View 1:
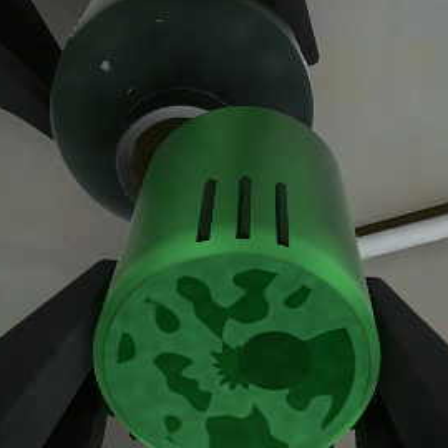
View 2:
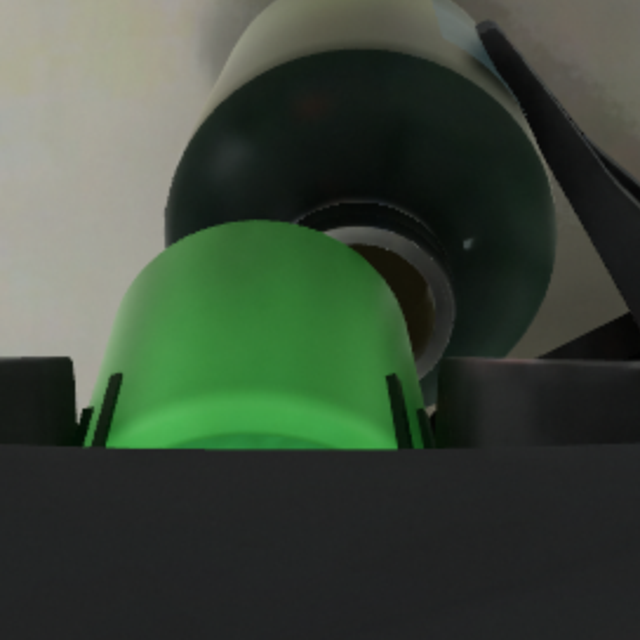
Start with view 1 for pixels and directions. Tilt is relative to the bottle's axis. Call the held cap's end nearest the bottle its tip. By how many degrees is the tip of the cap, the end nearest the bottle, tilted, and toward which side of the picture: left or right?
5° to the right

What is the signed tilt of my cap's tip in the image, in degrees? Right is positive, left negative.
5°

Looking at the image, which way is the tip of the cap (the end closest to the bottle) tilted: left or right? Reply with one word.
right

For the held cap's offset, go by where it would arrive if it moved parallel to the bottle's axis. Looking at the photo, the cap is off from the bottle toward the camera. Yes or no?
No

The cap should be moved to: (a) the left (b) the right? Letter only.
a
